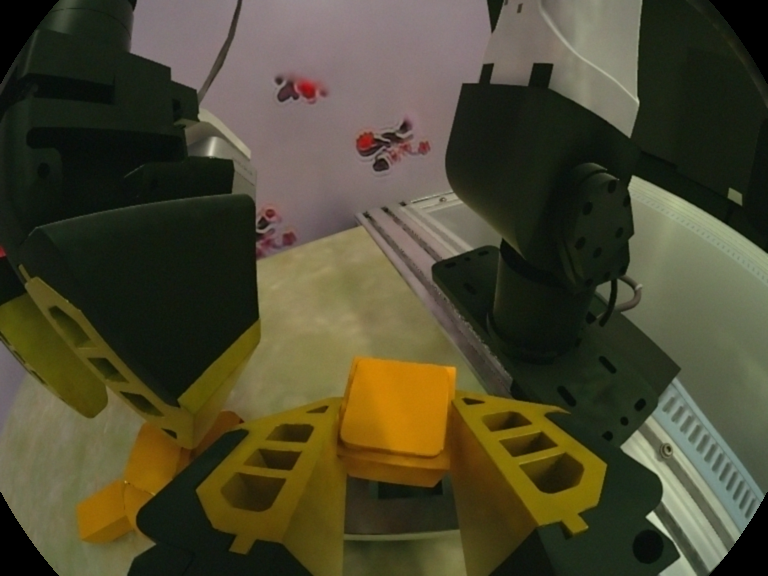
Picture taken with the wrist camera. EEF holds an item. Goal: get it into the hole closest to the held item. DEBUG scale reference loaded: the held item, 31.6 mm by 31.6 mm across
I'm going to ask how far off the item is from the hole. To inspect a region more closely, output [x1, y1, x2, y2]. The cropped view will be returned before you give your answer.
[310, 320, 500, 510]
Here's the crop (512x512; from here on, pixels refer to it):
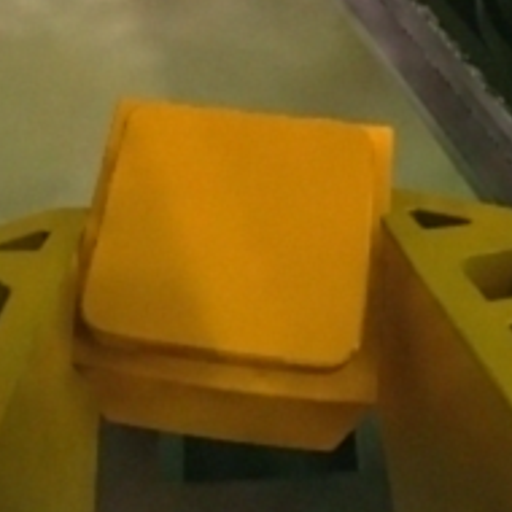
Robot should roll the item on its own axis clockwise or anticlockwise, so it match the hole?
anticlockwise
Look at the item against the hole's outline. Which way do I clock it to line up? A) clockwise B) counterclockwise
B
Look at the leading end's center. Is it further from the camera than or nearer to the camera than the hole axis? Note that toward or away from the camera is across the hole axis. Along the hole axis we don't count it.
Further
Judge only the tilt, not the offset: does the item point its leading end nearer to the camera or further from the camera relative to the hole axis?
Further
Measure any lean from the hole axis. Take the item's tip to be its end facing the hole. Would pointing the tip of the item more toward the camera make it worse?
No
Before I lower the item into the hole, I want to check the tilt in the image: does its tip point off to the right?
No
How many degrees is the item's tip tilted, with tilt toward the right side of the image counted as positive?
-4°
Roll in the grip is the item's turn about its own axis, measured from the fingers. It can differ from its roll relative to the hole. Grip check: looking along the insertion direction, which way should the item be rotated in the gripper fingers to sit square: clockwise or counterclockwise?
Counterclockwise
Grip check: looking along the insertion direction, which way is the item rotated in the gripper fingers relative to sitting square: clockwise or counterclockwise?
Clockwise
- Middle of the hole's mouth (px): (256, 387)
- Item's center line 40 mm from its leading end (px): (235, 236)
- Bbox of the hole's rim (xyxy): [157, 293, 364, 482]
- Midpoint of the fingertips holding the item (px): (229, 232)
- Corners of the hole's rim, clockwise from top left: (161, 308), (345, 293), (364, 469), (157, 482)
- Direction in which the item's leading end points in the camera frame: [0.04, 0.71, 0.71]
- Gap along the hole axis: 20.2 mm
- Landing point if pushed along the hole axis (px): (249, 377)
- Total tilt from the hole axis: 9°
